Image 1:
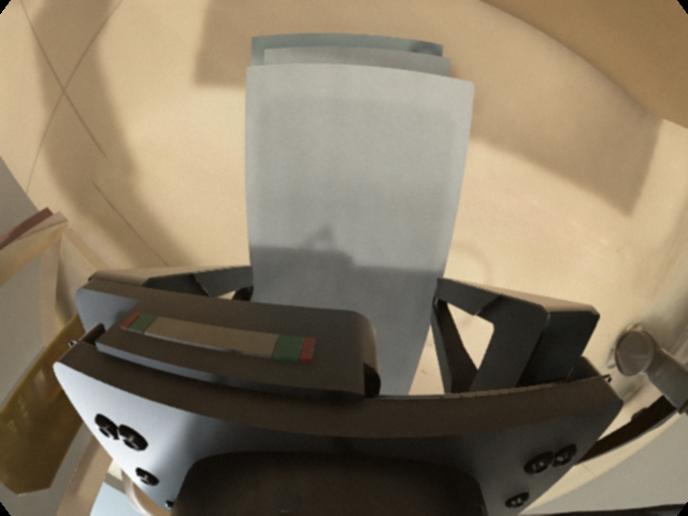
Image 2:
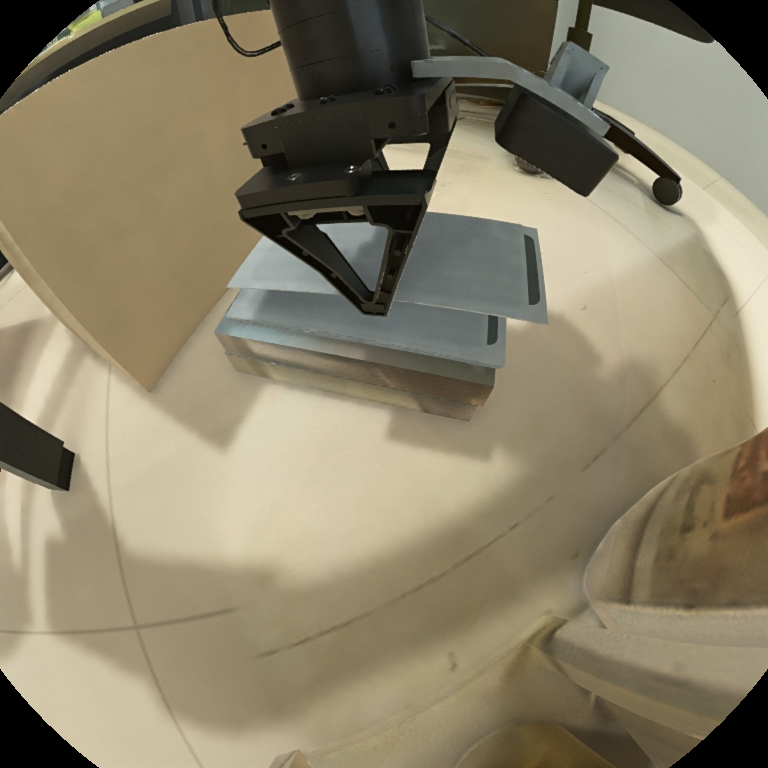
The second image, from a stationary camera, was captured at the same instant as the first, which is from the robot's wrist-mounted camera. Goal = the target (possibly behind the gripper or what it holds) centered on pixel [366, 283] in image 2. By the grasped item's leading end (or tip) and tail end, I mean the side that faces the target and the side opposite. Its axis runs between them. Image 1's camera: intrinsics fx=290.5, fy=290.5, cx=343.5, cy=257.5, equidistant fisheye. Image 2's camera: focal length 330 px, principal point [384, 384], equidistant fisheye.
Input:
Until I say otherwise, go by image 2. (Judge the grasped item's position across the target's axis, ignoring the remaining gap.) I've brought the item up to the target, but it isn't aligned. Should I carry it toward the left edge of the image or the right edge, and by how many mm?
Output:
The left edge, 14 mm

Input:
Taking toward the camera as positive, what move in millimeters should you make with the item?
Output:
-4 mm

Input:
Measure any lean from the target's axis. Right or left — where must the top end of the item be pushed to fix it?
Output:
It must be pushed to the right.

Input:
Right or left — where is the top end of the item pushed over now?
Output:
It is pushed over to the left.
